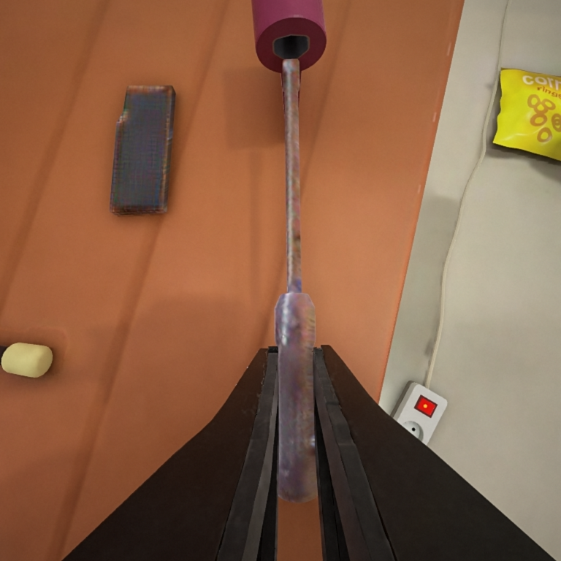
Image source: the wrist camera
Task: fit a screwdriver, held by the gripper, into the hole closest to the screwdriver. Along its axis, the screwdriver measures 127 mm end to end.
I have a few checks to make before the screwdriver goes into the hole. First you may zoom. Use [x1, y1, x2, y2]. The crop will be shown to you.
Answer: [210, 10, 360, 160]
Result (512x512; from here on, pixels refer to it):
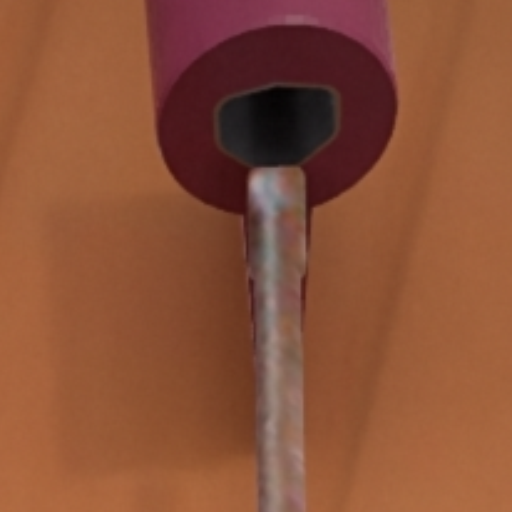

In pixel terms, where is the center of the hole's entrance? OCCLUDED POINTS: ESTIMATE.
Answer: (277, 129)

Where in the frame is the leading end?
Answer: (275, 173)

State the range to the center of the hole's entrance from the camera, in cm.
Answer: 12.6 cm

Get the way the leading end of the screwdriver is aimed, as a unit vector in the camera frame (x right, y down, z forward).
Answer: [-0.01, -0.99, 0.13]

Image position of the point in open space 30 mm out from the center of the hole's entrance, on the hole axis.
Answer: (308, 447)

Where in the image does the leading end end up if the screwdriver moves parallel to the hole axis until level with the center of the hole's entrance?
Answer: (274, 159)

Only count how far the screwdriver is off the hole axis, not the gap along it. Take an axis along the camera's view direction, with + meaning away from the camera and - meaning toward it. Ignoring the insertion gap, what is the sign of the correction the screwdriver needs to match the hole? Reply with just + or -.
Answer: -

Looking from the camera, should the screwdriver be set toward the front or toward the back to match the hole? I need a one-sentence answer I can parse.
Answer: It should be set toward the front.

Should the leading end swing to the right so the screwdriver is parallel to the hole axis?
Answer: no

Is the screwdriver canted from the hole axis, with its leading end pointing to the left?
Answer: no
